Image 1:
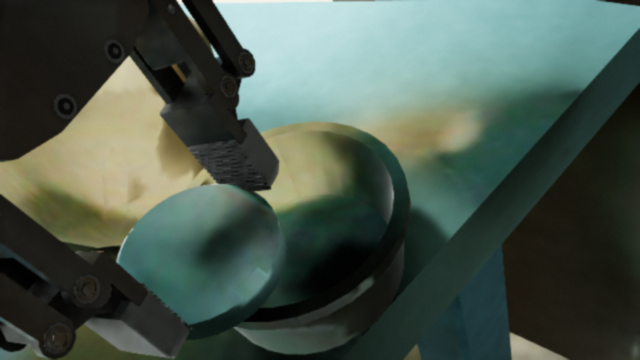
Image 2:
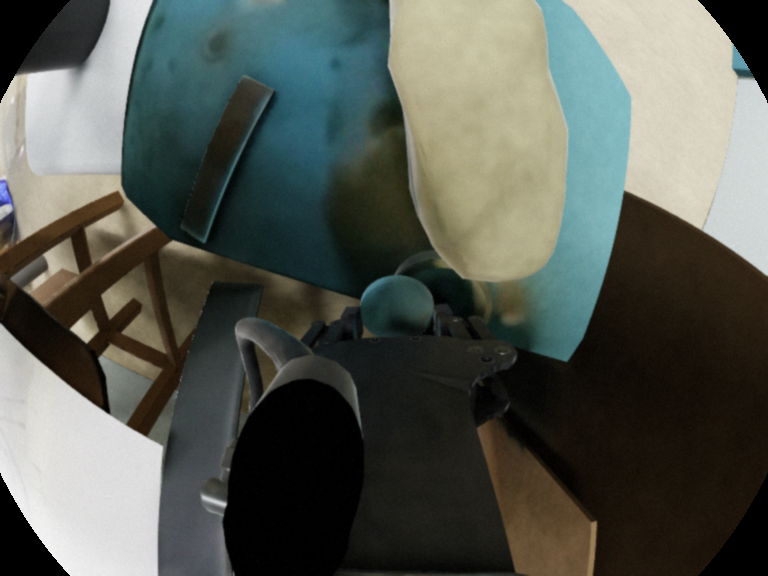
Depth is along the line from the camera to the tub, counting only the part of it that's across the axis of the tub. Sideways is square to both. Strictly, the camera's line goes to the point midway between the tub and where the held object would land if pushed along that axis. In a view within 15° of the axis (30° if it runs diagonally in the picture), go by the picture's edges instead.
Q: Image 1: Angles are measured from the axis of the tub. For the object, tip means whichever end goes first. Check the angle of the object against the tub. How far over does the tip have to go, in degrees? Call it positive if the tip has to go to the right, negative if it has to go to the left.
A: +3°
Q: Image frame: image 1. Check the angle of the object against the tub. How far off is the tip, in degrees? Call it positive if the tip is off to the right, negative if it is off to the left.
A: -3°
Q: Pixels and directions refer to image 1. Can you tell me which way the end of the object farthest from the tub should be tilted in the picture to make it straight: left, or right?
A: Left
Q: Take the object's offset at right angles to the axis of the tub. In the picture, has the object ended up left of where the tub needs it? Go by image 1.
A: Yes
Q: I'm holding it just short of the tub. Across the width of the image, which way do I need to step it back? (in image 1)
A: To the right.
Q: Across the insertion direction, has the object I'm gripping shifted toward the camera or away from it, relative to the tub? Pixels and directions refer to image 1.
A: It has shifted toward the camera.
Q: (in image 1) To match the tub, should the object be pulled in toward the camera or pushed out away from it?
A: Pushed out
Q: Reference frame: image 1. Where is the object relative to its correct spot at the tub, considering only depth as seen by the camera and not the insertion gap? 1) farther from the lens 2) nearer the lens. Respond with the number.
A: 2
